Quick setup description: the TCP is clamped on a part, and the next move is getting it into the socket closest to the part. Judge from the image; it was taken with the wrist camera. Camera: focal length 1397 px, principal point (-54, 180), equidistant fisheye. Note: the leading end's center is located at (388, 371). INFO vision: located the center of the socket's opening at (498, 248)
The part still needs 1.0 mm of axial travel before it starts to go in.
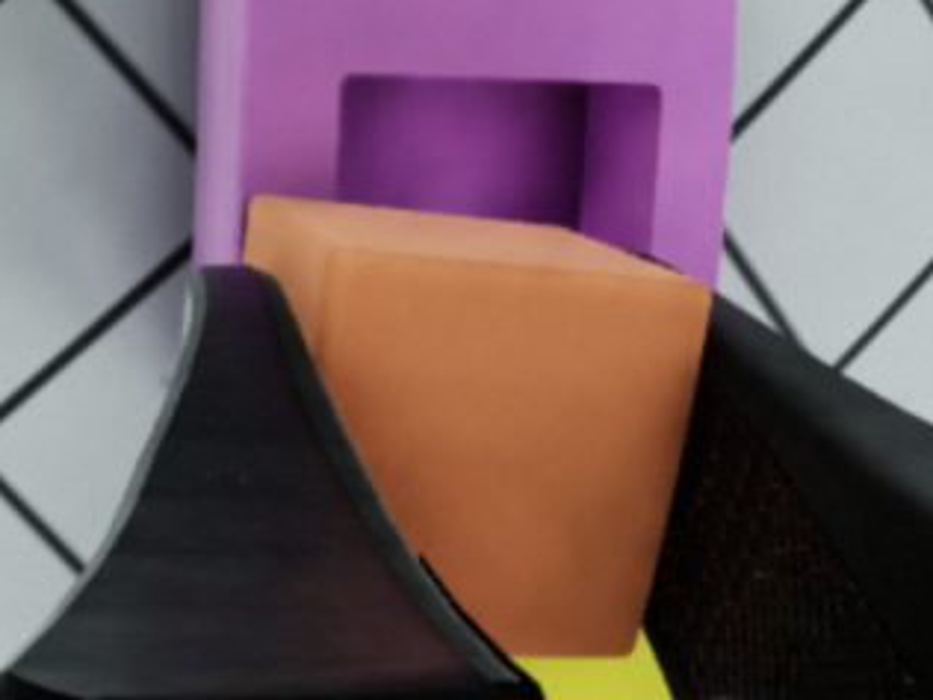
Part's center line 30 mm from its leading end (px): (486, 459)

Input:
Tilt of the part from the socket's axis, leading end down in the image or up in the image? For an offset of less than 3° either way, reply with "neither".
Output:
neither
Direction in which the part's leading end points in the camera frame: [0.03, -0.11, 0.99]

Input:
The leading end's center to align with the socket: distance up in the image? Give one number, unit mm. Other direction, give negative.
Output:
12.6

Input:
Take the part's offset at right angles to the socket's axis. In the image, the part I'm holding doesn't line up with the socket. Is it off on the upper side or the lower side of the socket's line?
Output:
lower
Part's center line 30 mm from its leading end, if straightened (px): (480, 468)

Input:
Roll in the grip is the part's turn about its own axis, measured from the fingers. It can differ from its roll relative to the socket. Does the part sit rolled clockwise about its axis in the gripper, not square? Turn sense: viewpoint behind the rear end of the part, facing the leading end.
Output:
Yes

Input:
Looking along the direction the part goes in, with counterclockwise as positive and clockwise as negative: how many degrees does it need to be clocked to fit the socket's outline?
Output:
5°

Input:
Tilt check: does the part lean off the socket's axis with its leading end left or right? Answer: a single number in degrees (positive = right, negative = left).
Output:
-1
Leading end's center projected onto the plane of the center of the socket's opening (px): (386, 368)
